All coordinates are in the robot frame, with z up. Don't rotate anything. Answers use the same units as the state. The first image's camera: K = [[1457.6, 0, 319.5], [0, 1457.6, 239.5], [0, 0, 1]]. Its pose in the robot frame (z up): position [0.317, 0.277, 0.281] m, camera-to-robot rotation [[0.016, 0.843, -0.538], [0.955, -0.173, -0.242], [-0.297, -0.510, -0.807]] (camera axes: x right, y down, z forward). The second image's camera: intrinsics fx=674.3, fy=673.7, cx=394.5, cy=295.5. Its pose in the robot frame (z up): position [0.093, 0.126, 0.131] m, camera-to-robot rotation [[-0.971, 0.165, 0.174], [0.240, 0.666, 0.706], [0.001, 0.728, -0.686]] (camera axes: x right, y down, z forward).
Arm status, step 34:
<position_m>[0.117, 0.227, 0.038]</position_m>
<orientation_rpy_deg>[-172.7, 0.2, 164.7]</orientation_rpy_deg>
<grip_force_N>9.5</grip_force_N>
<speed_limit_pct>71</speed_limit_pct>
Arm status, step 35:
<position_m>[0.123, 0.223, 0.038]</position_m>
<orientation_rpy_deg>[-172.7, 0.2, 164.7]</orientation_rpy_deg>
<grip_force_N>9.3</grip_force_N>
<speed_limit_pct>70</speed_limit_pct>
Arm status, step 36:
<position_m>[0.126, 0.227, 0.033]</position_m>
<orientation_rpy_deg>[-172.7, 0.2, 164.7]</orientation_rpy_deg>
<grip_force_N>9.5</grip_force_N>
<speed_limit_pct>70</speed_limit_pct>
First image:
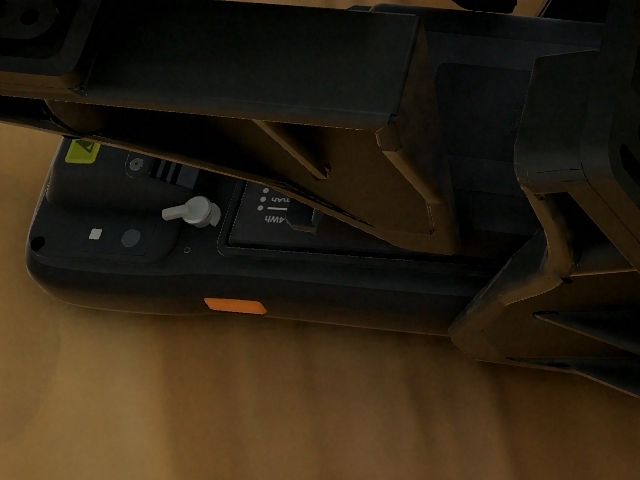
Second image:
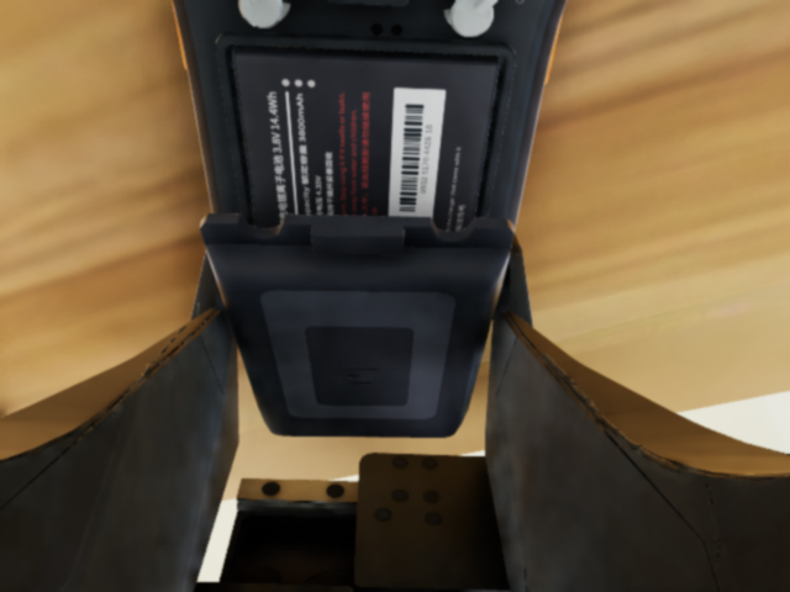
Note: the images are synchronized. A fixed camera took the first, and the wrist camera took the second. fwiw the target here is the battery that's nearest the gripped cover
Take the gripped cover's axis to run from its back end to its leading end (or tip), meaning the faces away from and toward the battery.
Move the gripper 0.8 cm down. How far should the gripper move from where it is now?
[0.000, 0.000, -0.008]
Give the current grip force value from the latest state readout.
9.5 N
